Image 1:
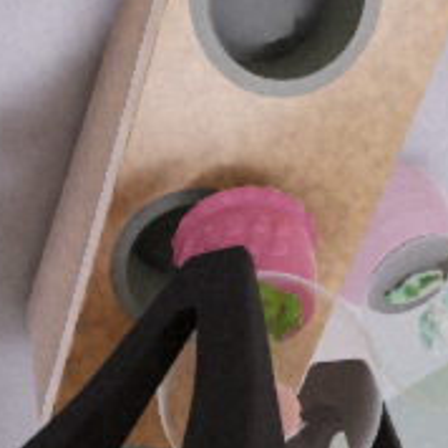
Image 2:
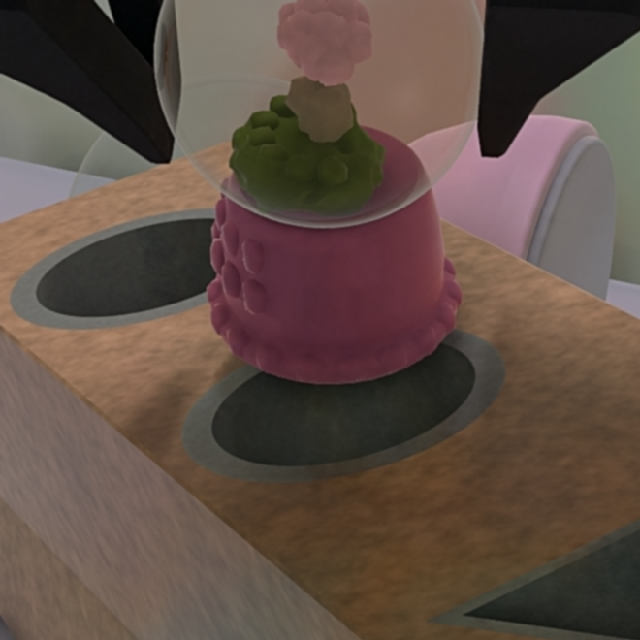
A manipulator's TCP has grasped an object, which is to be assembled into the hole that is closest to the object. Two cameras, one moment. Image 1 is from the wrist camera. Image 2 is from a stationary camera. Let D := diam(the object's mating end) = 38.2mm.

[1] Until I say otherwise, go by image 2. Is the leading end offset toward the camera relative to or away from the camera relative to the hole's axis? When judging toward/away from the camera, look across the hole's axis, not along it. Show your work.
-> Image 2: leading end at (335, 308), hole at (343, 398)
Image 1: leading end at (244, 239), hole at (196, 269)
Let g be the gap along the axis, d the offset away from image 2's camera, and s the offset to the right in image 2
s ≈ 2.0 mm
In image 2 it looks 13.4 mm out along the axis: 0.9 g + 0.43 d = 13.4
In image 1 it looks -4.4 mm out along the axis: 0.48 g - 0.56 d + 0.67 s = -4.4
Solving: g = 7.1 mm, d = 16.3 mm
=> Away
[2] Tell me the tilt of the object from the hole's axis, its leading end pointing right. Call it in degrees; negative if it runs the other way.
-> -8
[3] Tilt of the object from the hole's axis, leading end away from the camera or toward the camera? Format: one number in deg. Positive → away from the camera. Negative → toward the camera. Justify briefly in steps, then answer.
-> If it were straight, the object would be seen about 67° from end-on
It's seen about 51° from end-on
Its rear end leans 67 - 51 = 16° toward the camera, so its leading end points away from the camera
=> +16
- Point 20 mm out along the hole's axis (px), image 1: (206, 307)
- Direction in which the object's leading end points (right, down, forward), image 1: [-0.09, -0.62, 0.78]
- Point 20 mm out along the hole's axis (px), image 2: (312, 273)
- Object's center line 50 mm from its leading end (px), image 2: (319, 18)
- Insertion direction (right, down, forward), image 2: [0.16, 0.86, 0.48]
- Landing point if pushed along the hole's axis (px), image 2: (346, 350)
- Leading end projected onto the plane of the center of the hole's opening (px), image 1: (239, 228)
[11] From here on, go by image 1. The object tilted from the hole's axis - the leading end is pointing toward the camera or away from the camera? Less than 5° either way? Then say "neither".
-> Toward
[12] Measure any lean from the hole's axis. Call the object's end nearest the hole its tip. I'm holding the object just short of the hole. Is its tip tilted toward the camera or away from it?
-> Toward the camera.
